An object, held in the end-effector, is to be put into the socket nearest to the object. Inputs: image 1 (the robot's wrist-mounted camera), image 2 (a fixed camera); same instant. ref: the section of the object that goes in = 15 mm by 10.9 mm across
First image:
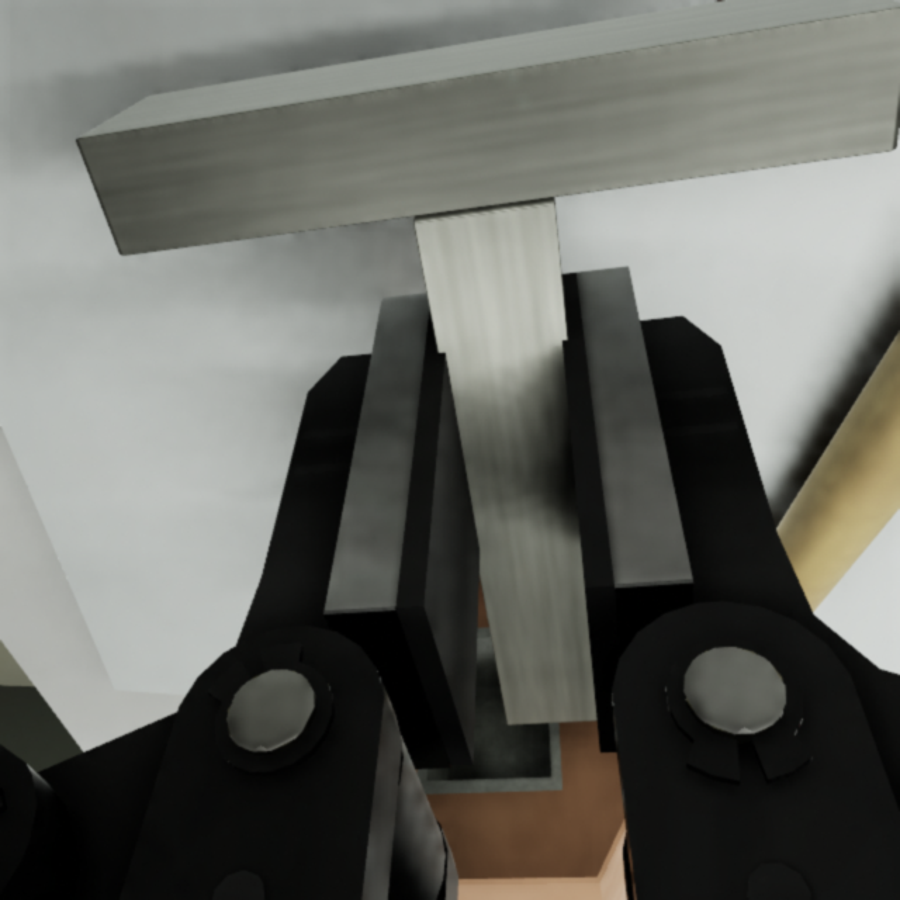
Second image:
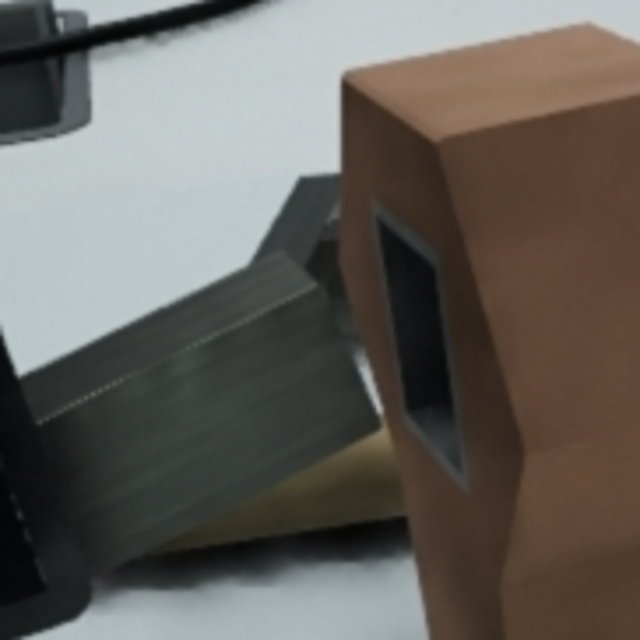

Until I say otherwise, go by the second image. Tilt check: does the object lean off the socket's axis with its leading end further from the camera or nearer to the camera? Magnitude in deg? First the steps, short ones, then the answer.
If it were straight, the object would be seen about 78° from end-on
It's seen about 83° from end-on
Its back end leans 83 - 78 = 5° further from the camera, so its leading end points nearer to the camera
Answer: Nearer, 5°

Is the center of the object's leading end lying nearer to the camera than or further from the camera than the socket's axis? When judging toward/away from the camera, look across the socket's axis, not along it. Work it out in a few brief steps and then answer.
The second image: leading end at (336, 337), socket at (419, 345)
The first image: leading end at (553, 673), socket at (488, 704)
Let g be the gap along the axis, d the offset away from the second image's camera, and s the offset downward in the second image
s ≈ -2.5 mm
In the second image it looks 7.0 mm out along the axis: 0.97 g + 0.26 d = 7.0
In the first image it looks 8.5 mm across the axis (right is positive): 0.99 d - 0.14 s = 8.5
Solving: g = 5.0 mm, d = 8.2 mm
Answer: Further

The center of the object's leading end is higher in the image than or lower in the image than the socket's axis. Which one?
Higher

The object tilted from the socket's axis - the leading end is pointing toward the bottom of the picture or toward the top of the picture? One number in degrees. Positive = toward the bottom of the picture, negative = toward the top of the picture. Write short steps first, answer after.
Leading end at (336, 337)
20 mm back along its center line: (133, 438)
If it were straight, that would be at (115, 393)
The difference has a component of 49.1 px toward the bottom of the picture
At about 11.73 px/mm, that's 49.1 / 11.73 = 4.2 mm
Its back end leans asin(4.2 / 20) = 12° that way, so its leading end points toward the top of the picture
Answer: -12
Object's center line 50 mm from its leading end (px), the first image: (500, 286)
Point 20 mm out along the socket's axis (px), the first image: (463, 617)
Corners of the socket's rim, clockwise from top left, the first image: (434, 640), (545, 634), (551, 777), (426, 781)
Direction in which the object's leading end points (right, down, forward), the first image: [0.16, 0.83, 0.54]
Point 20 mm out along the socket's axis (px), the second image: (192, 404)
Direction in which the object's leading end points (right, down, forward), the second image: [0.86, -0.47, 0.17]
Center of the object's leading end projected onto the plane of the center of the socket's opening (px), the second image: (389, 323)
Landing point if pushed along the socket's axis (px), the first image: (556, 693)

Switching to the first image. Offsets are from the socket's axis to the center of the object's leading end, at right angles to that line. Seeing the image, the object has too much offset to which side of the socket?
The right

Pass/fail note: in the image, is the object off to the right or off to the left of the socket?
Off to the right
